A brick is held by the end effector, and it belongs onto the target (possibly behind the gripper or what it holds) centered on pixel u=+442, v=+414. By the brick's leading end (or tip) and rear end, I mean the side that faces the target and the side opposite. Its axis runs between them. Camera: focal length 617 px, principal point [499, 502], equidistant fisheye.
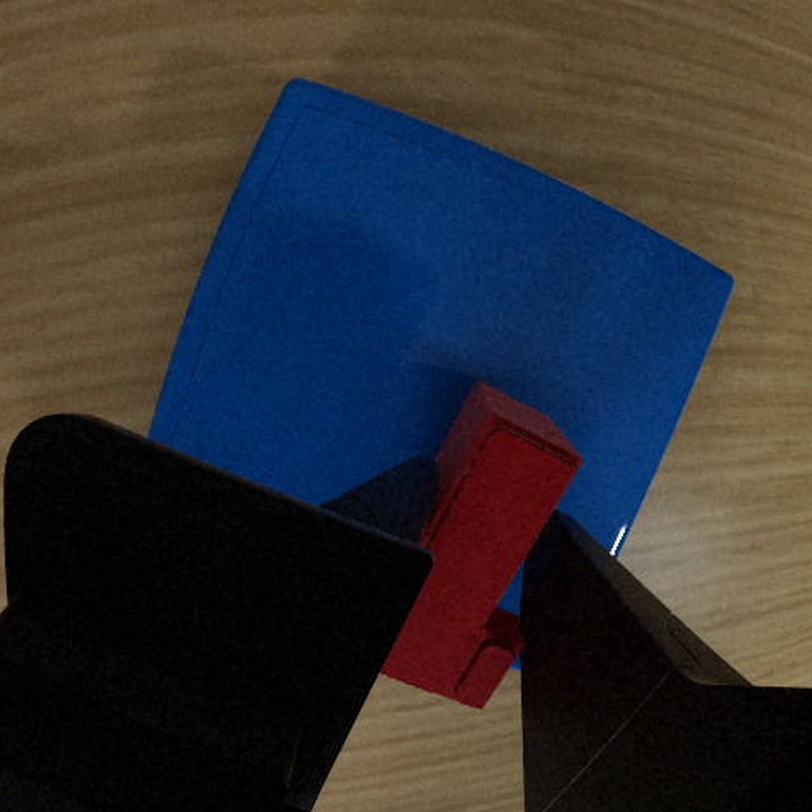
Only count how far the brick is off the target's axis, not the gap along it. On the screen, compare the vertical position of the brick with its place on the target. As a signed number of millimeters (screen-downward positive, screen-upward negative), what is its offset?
+17.0 mm
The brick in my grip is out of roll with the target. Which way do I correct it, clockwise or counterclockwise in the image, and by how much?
Counterclockwise, by 5.2°.
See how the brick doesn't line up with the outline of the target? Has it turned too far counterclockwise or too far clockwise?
clockwise
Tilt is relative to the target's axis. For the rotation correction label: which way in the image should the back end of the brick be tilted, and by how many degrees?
Right, 12.0°
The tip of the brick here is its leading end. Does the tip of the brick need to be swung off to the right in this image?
No.
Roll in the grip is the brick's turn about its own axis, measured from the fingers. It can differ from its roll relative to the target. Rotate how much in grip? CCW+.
+3.4°
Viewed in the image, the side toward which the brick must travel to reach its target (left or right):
Left
